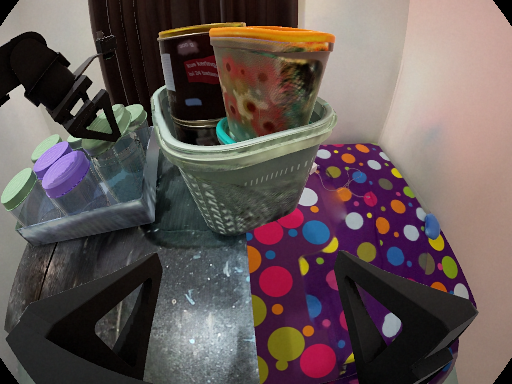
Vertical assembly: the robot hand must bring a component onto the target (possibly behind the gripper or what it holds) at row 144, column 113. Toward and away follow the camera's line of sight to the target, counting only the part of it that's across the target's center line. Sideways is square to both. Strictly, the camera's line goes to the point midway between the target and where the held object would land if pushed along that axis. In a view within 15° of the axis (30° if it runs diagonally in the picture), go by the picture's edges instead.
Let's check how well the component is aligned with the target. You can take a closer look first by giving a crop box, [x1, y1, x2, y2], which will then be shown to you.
[70, 100, 170, 200]
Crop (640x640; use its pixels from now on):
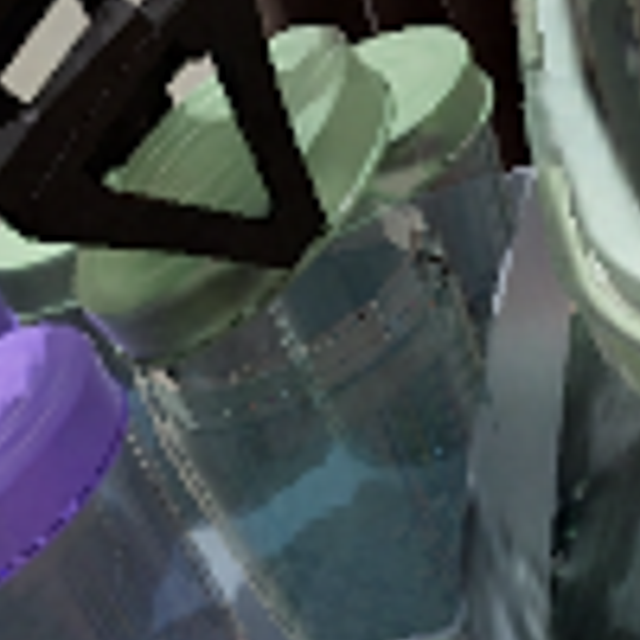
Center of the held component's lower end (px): (245, 209)
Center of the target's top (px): (275, 282)
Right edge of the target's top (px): (422, 209)
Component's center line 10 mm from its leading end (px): (222, 184)
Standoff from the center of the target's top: 22.2 mm
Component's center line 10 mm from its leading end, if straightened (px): (232, 175)
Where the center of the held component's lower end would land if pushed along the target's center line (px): (274, 280)
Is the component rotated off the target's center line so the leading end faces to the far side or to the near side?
Far side
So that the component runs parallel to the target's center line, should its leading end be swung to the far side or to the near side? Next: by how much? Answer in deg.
5° to the near side
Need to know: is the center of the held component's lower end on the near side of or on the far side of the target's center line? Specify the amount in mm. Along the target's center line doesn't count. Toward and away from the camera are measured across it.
Can't tell exactly from this view: probably between 10.0 mm to the near side and 8.0 mm to the far side. A closer look or another angle would help.
